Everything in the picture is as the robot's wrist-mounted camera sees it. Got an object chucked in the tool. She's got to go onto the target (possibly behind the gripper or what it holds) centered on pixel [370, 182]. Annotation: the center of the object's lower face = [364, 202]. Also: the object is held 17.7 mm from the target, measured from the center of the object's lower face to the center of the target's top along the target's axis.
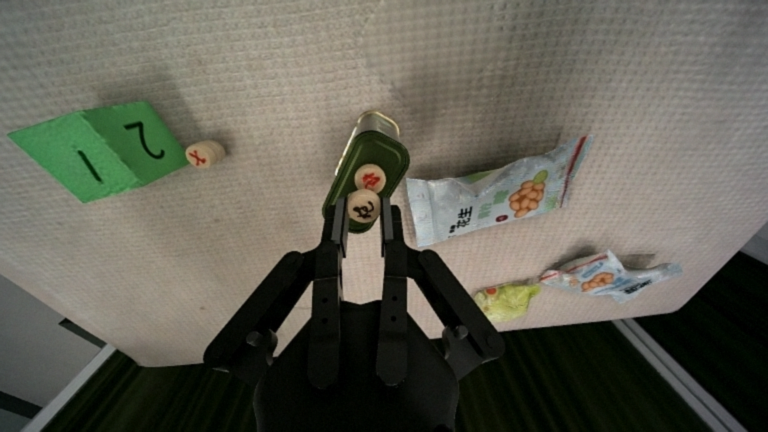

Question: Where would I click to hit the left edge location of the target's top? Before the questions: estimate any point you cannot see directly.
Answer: [355, 181]

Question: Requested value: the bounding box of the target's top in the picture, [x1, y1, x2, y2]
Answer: [355, 168, 384, 195]

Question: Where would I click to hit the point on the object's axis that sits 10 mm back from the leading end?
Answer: [364, 209]

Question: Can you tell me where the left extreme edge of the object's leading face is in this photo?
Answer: [348, 201]

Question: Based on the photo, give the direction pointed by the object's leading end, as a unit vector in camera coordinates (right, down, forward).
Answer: [-0.04, -0.55, 0.83]

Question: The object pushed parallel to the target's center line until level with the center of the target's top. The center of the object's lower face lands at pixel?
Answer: [365, 191]

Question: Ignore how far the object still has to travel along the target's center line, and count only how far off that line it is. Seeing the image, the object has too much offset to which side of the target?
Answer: The left

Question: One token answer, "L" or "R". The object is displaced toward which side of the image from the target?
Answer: L

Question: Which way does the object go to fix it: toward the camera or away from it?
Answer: Toward the camera, 8.5 mm.
